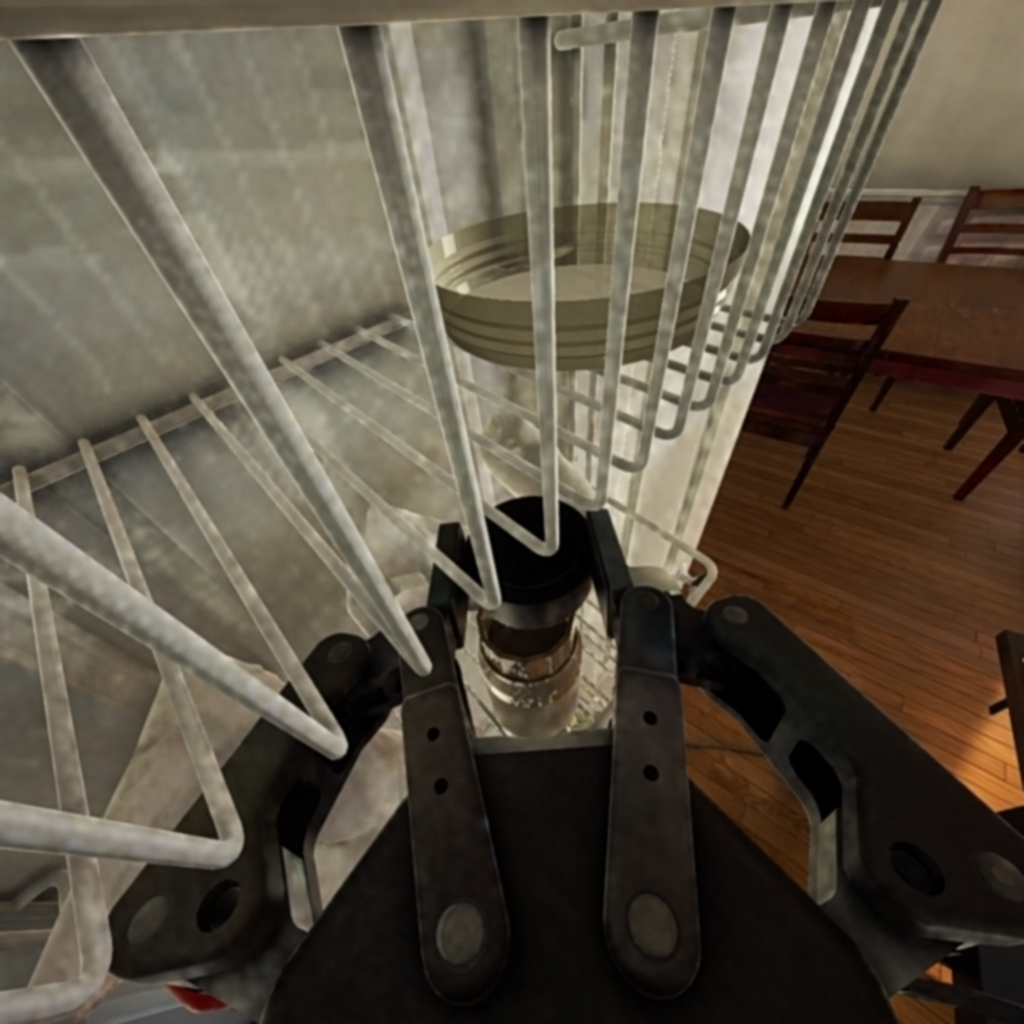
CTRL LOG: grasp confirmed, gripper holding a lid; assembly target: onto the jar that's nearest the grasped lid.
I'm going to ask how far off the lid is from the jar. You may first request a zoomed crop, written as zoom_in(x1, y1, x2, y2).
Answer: zoom_in(440, 450, 660, 670)
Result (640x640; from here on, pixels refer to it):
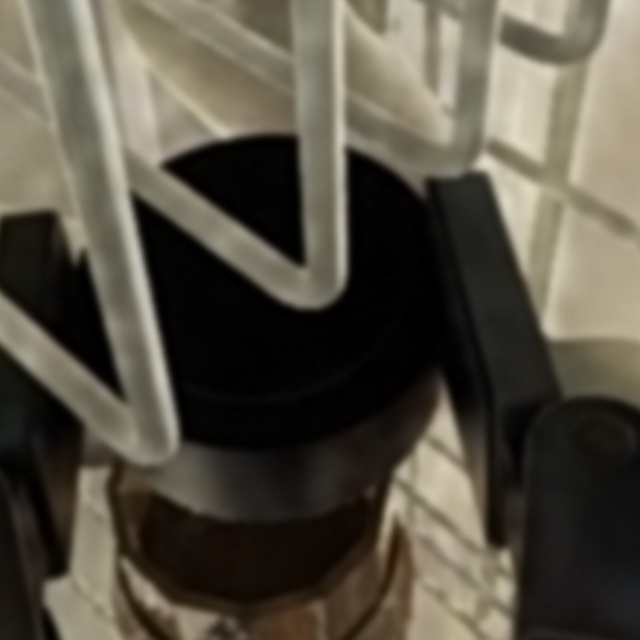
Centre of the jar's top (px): x=246, y=479
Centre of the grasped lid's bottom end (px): x=267, y=357
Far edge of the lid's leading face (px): x=246, y=220
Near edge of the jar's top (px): x=264, y=618
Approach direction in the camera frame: [0.11, 0.69, 0.71]
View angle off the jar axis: 30 degrees
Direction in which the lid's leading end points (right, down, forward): [0.11, 0.64, 0.76]
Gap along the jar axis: 19.3 mm
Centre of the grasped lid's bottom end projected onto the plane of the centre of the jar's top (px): x=277, y=439

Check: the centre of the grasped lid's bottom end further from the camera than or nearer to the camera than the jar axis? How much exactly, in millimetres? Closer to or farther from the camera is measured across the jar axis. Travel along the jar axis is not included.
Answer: 5.6 mm further

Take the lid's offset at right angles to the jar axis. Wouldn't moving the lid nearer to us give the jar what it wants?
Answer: Yes

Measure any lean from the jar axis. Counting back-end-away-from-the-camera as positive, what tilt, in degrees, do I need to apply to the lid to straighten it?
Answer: 4 degrees

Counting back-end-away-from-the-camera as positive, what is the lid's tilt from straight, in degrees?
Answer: -4 degrees
